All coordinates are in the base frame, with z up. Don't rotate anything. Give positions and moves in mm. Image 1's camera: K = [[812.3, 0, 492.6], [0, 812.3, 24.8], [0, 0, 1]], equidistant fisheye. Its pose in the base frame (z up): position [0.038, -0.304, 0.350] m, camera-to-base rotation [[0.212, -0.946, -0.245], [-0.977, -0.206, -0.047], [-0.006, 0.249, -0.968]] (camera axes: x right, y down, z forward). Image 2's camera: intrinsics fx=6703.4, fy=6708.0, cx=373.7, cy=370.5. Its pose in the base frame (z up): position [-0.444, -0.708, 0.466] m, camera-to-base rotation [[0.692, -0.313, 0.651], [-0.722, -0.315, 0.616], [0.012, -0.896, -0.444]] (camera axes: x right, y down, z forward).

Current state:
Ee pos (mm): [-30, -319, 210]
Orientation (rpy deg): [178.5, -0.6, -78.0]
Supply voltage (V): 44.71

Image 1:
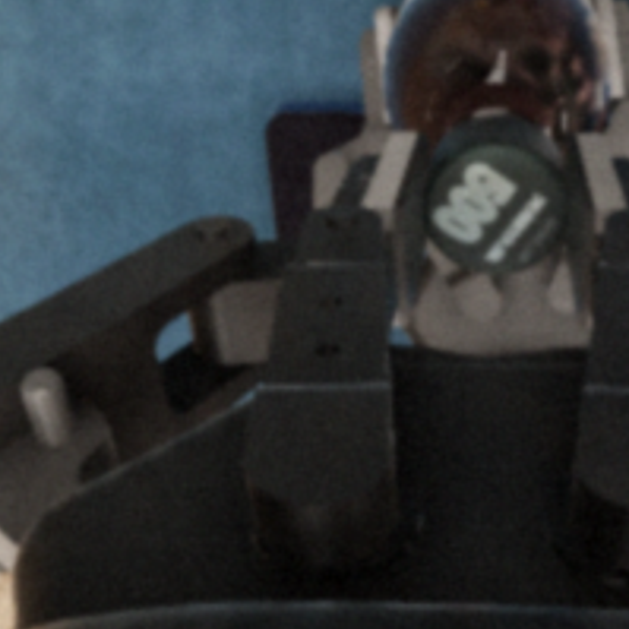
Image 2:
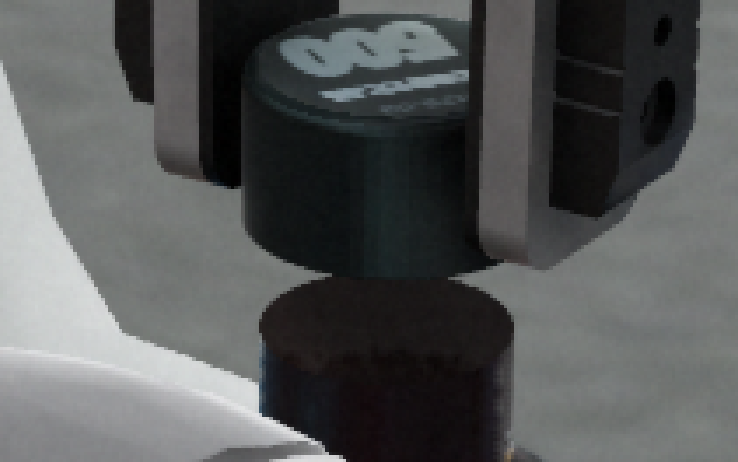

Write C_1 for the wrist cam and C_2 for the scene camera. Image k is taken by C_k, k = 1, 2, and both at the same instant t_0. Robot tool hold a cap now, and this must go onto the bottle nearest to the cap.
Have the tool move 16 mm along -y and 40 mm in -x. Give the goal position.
[-70, -335, 210]

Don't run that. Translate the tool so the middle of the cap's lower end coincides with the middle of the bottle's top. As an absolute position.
[-31, -319, 199]
